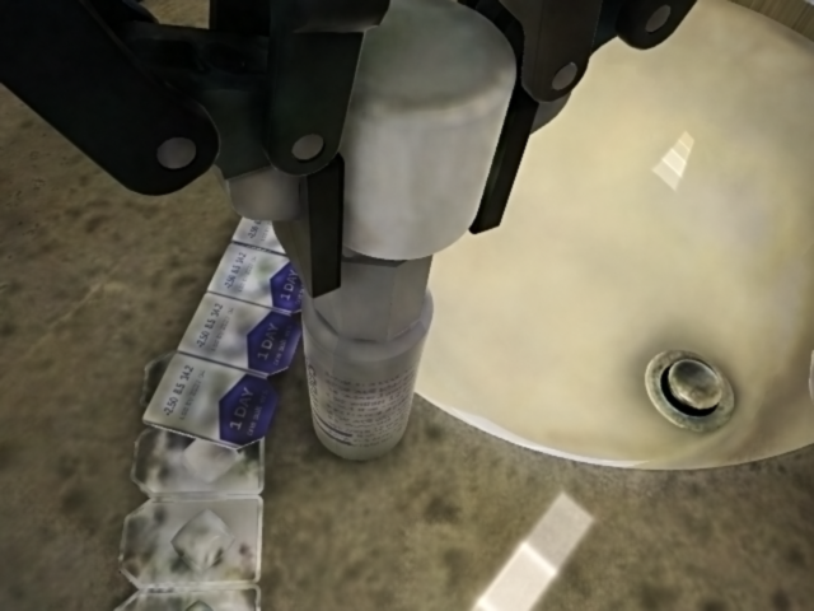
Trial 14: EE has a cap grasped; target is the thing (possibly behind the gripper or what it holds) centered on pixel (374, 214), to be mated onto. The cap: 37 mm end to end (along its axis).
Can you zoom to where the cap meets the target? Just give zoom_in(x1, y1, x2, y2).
zoom_in(240, 10, 660, 430)
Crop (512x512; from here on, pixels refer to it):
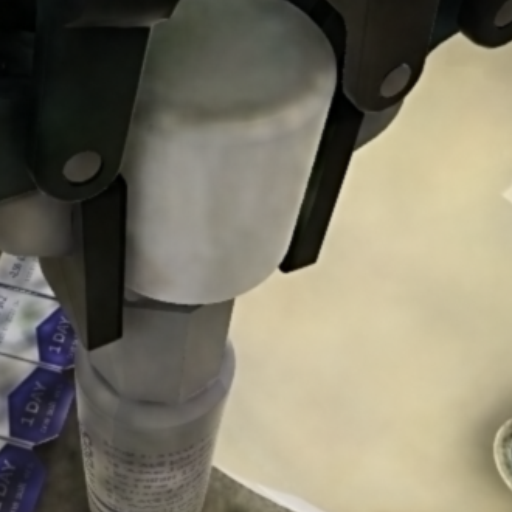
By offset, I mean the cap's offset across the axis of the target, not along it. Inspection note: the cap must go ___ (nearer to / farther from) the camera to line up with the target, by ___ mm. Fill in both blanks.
Farther from, 1.6 mm
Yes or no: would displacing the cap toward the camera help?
No
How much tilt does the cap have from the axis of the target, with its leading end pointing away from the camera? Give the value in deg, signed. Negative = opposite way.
1
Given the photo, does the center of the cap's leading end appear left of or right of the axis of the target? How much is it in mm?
right, 4.1 mm
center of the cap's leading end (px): [188, 230]
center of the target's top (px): [163, 249]
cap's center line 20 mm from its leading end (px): [198, 141]
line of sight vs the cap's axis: 42°
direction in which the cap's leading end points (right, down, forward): [-0.09, 0.52, 0.85]
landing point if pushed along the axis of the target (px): [185, 258]
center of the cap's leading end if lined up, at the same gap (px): [165, 221]
